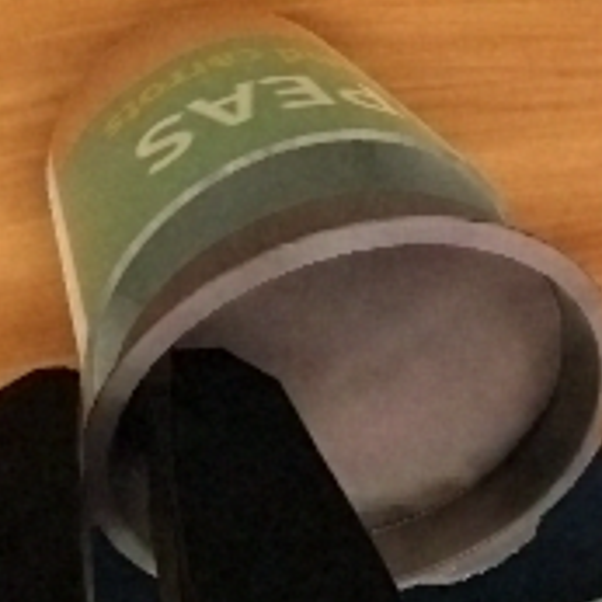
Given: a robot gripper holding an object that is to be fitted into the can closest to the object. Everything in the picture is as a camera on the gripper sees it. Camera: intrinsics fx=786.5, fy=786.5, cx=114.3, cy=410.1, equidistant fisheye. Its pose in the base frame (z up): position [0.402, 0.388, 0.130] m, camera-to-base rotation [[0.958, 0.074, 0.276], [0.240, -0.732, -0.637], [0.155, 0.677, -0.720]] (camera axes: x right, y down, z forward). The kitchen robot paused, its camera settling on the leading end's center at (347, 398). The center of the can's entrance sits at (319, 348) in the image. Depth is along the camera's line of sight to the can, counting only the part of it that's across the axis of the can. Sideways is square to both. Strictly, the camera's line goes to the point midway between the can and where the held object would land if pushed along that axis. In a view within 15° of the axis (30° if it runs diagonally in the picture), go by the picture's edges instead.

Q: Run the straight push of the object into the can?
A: No. Tilt the object's back end 7 degrees right, pivoting on its leading end. Then slide it straight in.
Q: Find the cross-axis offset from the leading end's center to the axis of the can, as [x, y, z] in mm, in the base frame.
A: [-0.2, 0.1, 0.0]
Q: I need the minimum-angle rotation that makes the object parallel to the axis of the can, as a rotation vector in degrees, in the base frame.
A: [-4, 6, 0]
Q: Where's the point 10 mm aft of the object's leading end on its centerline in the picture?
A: (367, 458)
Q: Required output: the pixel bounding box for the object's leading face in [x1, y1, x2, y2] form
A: [108, 189, 561, 535]
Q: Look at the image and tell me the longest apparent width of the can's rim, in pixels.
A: 446 px
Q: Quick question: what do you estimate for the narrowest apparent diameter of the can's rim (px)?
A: 328 px
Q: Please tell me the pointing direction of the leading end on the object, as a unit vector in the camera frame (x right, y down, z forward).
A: [-0.04, -0.72, 0.69]
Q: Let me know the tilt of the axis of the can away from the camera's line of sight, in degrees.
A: 45 degrees
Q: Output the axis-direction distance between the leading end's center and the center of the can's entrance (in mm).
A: 10 mm
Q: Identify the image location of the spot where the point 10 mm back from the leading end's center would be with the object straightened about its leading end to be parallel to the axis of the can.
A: (377, 455)
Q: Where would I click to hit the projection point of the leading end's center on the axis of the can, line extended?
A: (346, 397)
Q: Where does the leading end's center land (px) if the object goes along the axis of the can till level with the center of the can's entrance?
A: (321, 349)
